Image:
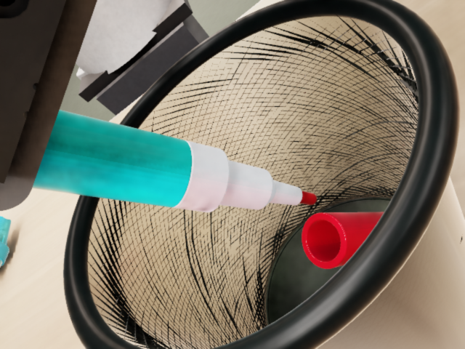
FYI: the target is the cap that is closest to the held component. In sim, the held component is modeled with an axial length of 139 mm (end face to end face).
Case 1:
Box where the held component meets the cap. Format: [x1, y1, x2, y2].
[190, 70, 380, 260]
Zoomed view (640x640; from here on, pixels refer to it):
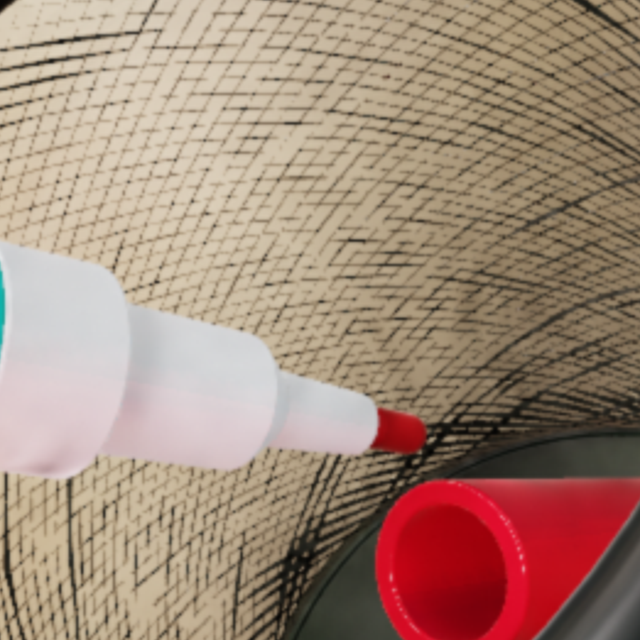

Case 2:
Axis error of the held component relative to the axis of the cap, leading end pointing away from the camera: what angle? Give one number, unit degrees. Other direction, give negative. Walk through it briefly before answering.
Leading end at (419, 436)
30 mm back along its center line: (125, 380)
If it were straight, that would be at (149, 443)
The difference has a component of 25.4 px further from the camera
At about 8.53 px/mm, that's 25.4 / 8.53 = 3.0 mm
Its tail end leans asin(3.0 / 30) = 6° that way, so its leading end points nearer to the camera
Answer: -6

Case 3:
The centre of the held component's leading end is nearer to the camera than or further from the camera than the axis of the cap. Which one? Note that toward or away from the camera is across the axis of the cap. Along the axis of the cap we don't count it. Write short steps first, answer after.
Leading end at (419, 436), cap at (445, 573)
Gap along the axis ≈ 4.4 mm
Pushed straight in, it lands at (451, 435)
Its miss has a component of 21.8 px nearer to the camera
Scale that way ≈ 9.08 px/mm
Offset = 21.8 / 9.08 = 2.4 mm
Answer: Nearer

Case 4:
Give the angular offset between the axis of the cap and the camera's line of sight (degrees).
39°

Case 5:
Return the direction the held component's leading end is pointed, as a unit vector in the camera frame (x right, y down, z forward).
[0.84, 0.17, 0.51]

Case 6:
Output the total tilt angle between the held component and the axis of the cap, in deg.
11°
